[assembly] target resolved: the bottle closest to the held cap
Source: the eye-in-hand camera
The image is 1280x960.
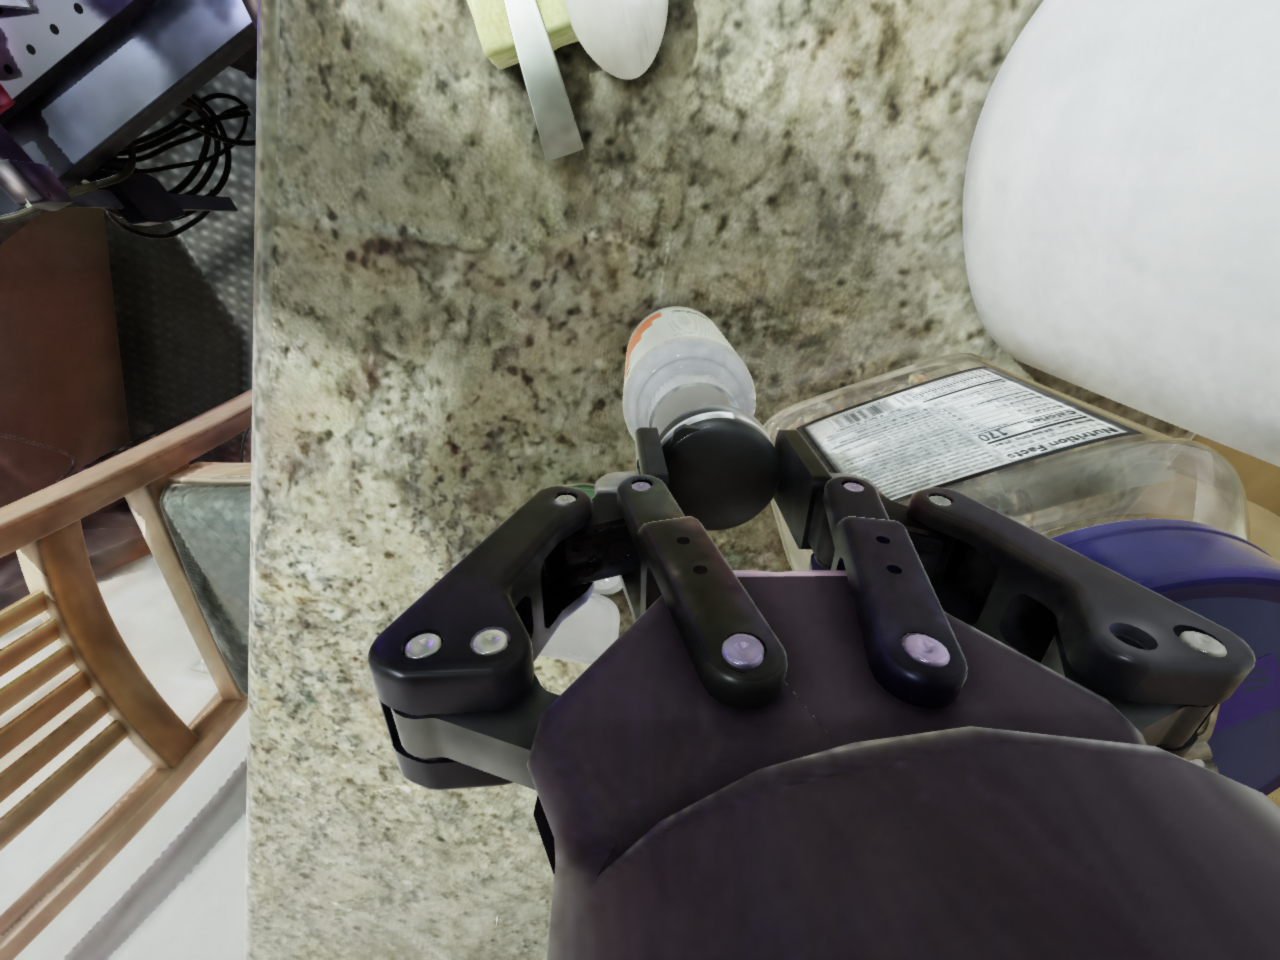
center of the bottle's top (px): (695, 428)
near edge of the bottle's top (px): (682, 384)
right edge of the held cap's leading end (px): (770, 442)
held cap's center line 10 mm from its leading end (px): (715, 474)
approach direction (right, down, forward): [-0.01, -0.45, 0.89]
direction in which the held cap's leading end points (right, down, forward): [-0.01, -0.52, 0.85]
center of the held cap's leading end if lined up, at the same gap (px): (697, 433)
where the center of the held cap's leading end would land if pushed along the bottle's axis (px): (709, 453)
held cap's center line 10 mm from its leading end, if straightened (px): (715, 472)

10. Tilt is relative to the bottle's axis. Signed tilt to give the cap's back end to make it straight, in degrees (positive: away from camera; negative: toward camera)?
-5°

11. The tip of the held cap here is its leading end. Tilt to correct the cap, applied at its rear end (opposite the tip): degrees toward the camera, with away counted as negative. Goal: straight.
5°

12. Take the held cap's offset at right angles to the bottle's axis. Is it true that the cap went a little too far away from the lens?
Yes

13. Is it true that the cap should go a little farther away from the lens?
No

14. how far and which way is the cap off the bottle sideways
2.1 mm right

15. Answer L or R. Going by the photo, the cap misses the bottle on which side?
R
